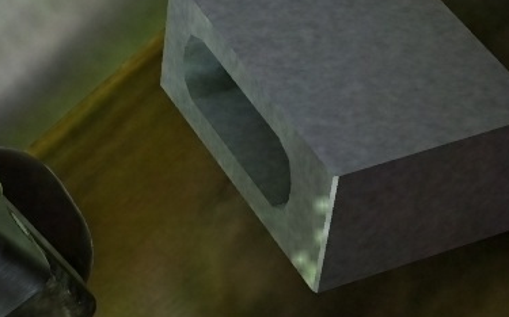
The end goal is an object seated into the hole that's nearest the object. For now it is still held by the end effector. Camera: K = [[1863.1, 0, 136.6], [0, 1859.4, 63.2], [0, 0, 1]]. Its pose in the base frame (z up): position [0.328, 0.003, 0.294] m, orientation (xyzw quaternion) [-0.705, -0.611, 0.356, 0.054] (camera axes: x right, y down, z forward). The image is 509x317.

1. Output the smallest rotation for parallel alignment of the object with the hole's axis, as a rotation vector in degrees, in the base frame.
[-10, -6, 0]
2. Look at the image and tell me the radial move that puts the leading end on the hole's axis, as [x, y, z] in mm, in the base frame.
[-3.8, 1.9, 5.4]
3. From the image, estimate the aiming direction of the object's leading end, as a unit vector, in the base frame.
[-0.46, 0.81, -0.37]
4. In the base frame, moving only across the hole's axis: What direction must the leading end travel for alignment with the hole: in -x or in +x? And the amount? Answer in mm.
-x, 4 mm
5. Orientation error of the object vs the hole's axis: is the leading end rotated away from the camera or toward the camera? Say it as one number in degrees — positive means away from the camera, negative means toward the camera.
-8.5
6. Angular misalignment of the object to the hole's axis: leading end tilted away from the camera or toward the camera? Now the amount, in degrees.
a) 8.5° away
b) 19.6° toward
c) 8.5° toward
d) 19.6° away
c
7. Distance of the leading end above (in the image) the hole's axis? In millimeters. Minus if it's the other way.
-6
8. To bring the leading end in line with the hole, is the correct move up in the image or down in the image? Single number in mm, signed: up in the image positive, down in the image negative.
+6
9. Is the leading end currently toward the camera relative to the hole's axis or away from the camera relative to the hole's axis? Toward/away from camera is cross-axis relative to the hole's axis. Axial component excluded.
Away
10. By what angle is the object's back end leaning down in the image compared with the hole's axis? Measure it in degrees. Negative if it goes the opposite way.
+8.1
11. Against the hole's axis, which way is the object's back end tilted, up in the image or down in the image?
Down
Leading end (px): x=73, y=204
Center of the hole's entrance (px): x=234, y=119
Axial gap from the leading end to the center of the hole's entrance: 31 mm
